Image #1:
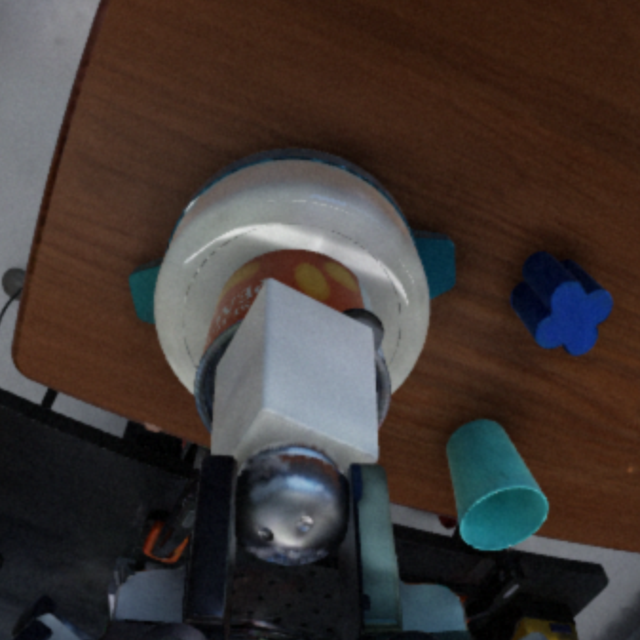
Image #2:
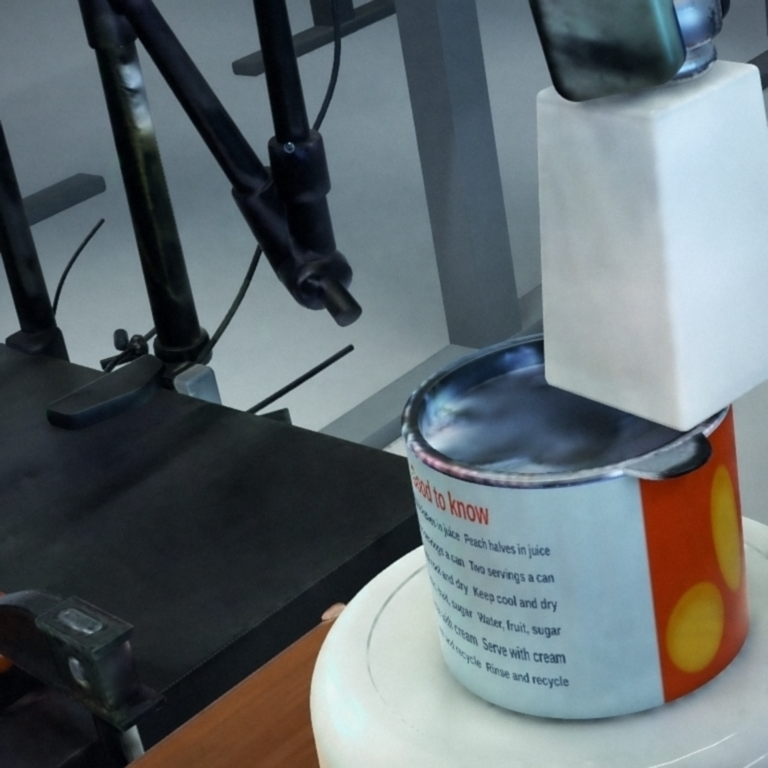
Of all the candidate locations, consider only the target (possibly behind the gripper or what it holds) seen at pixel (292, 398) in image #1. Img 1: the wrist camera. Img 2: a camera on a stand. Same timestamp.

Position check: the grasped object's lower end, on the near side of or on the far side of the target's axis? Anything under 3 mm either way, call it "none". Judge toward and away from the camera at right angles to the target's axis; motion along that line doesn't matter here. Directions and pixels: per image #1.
Near side
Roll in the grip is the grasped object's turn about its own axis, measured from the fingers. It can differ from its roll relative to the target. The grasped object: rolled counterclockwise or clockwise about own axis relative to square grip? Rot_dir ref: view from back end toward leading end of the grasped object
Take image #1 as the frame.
Clockwise
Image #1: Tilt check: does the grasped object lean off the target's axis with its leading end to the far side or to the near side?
Far side
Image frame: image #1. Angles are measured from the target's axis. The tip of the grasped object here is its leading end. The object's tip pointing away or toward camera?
away
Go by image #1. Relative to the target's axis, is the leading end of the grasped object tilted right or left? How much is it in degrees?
0.4 degrees left
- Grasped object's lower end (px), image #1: (293, 348)
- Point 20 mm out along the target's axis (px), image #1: (291, 436)
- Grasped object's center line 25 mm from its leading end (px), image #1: (293, 394)
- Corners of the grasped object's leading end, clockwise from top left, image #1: (268, 274), (374, 327), (315, 414), (215, 367)
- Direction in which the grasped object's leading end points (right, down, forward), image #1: [0.02, -0.32, 0.95]
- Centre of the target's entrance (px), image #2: (563, 397)
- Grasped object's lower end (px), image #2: (673, 372)
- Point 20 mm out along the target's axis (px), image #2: (551, 304)
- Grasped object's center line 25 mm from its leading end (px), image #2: (664, 251)
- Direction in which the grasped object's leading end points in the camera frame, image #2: [0.14, 0.88, 0.44]
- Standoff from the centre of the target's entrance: 5.9 mm
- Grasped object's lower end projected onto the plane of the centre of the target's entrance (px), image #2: (676, 400)
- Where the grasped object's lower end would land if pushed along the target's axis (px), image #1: (293, 339)
